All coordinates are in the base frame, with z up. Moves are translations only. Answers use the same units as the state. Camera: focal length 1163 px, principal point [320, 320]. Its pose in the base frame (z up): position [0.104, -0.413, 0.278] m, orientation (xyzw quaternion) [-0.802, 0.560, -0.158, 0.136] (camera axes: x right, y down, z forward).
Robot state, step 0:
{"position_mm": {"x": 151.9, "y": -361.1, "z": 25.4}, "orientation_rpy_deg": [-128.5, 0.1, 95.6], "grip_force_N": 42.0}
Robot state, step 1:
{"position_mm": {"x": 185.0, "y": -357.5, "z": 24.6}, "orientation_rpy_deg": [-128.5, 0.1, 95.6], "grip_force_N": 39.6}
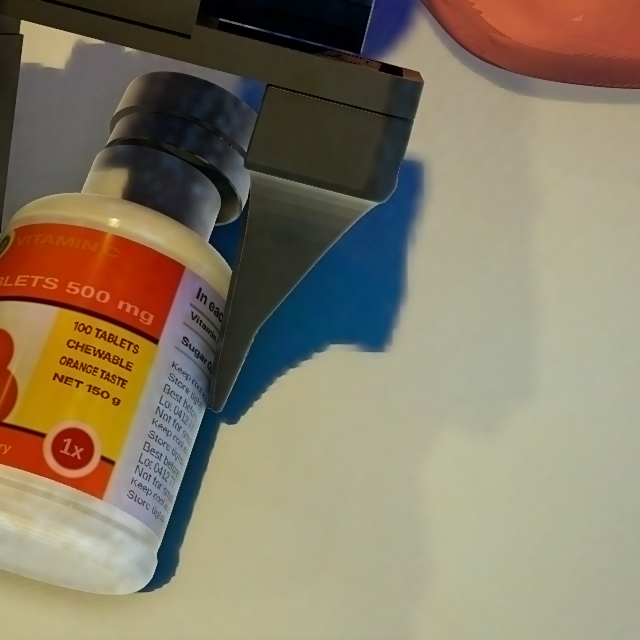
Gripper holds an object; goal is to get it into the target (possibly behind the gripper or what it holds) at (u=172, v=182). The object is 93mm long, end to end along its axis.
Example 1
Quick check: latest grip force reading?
39.6 N

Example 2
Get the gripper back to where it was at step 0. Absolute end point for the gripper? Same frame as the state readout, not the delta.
{"x": 151.9, "y": -361.1, "z": 25.4}
